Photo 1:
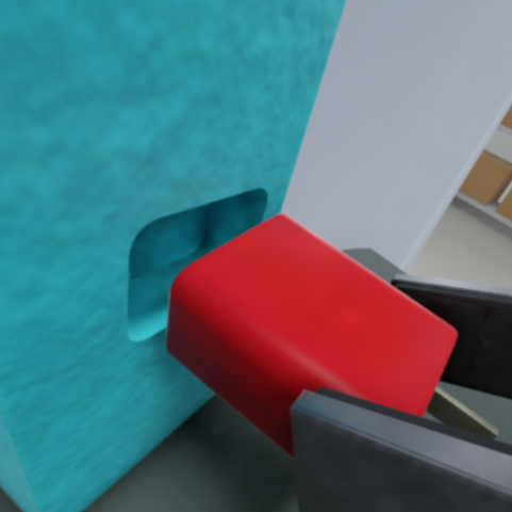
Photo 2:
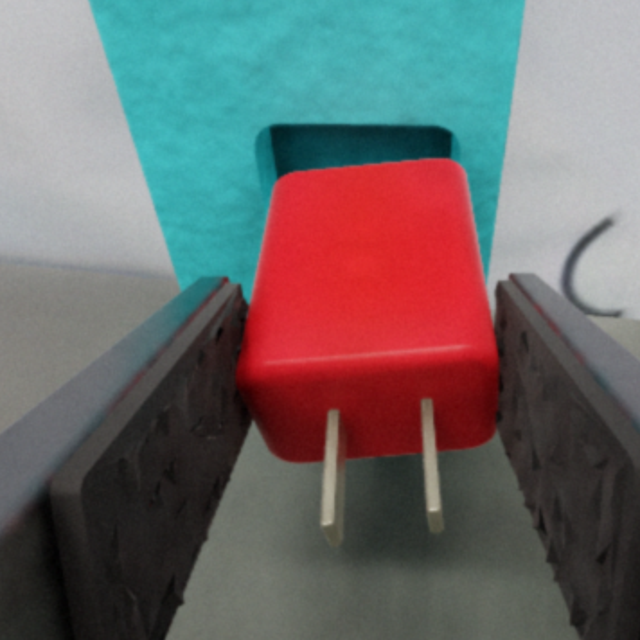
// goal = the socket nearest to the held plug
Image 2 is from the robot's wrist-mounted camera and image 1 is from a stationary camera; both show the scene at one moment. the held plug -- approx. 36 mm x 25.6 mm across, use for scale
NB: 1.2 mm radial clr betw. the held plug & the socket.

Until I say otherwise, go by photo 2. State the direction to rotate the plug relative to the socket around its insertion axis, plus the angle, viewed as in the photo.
clockwise, 7°

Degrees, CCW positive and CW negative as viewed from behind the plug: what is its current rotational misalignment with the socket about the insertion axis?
7°

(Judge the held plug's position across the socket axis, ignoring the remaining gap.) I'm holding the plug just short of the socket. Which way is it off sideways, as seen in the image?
Right.

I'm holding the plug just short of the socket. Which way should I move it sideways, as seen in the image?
Left.

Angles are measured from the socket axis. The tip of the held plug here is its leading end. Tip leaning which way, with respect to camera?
Toward the camera.

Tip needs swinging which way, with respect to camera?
Away from the camera.

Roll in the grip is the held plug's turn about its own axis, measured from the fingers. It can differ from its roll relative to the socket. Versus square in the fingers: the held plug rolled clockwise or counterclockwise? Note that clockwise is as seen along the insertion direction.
Counterclockwise

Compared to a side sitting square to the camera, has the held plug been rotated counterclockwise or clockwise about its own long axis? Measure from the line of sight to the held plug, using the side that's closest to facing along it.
Counterclockwise

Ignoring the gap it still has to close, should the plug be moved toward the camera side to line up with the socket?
Yes

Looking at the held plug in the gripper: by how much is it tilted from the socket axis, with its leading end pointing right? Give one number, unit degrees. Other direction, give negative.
-1

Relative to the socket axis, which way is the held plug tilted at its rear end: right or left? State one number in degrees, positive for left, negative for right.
-1
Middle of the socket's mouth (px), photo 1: (204, 261)
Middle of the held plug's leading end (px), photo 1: (225, 278)
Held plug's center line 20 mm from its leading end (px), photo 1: (297, 332)
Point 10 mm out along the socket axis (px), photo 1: (241, 286)
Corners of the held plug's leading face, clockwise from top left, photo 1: (165, 272), (286, 204), (261, 281), (160, 356)
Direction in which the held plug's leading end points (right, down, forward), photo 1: [-0.79, -0.59, 0.20]
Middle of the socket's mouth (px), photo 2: (360, 191)
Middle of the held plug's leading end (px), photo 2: (375, 217)
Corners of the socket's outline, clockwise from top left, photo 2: (249, 123), (462, 125), (452, 249), (271, 249)
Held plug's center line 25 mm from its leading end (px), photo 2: (375, 308)
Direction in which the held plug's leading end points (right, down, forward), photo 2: [-0.05, -0.73, 0.68]
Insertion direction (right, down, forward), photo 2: [-0.05, -0.69, 0.73]
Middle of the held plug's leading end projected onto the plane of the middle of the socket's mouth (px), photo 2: (376, 205)
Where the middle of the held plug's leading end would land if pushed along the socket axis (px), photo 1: (212, 268)

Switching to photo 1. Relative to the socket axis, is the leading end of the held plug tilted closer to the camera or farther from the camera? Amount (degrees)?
3 deg closer

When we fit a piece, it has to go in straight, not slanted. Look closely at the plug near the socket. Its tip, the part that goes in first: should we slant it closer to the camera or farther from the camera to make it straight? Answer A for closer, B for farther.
B

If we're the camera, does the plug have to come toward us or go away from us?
toward us

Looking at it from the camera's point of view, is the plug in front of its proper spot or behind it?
behind
